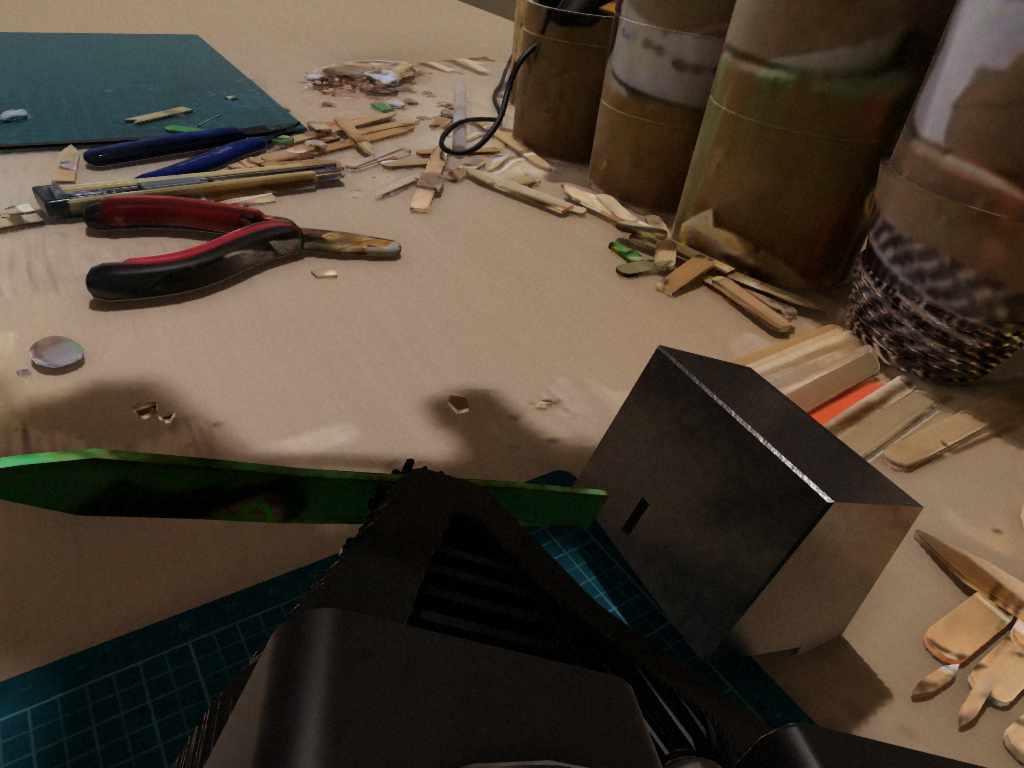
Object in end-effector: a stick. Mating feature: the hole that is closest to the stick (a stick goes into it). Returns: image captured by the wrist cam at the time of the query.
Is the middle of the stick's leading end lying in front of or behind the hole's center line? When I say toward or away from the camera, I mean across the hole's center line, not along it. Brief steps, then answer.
Leading end at (597, 509), hole at (635, 517)
Gap along the axis ≈ 16.5 mm
Pushed straight in, it lands at (648, 510)
Its miss has a component of 13.9 px toward the viewer
Scale that way ≈ 3.21 px/mm
Offset = 13.9 / 3.21 = 4.3 mm
So: in front
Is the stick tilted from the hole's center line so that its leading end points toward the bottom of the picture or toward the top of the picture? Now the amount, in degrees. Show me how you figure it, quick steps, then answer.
Leading end at (597, 509)
50 mm back along its center line: (405, 499)
If it were straight, that would be at (393, 502)
The difference has a component of 3.6 px toward the top of the picture
At about 5.84 px/mm, that's 3.6 / 5.84 = 0.6 mm
Its rear end leans asin(0.6 / 50) = 1° that way, so its leading end points toward the bottom of the picture
So: 1 degree down
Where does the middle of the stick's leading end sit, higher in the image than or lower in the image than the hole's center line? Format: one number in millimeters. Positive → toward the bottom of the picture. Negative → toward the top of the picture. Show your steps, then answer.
Leading end at (597, 509), hole at (635, 517)
Gap along the axis ≈ 16.5 mm
Pushed straight in, it lands at (648, 510)
Its miss has a component of 6.7 px toward the top of the picture
Scale that way ≈ 4.32 px/mm
Offset = 6.7 / 4.32 = 1.6 mm
So: -1.6
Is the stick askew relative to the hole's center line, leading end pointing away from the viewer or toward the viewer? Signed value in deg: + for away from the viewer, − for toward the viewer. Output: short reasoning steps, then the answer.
If it were straight, the stick would be seen about 46° from end-on
It's seen about 41° from end-on
Its rear end leans 46 - 41 = 5° toward the viewer, so its leading end points away from the viewer
So: 5
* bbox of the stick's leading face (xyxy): [584, 490, 611, 528]
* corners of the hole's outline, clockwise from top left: (642, 496), (649, 504), (627, 537), (621, 529)
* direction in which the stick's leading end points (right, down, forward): [0.74, 0.15, 0.65]
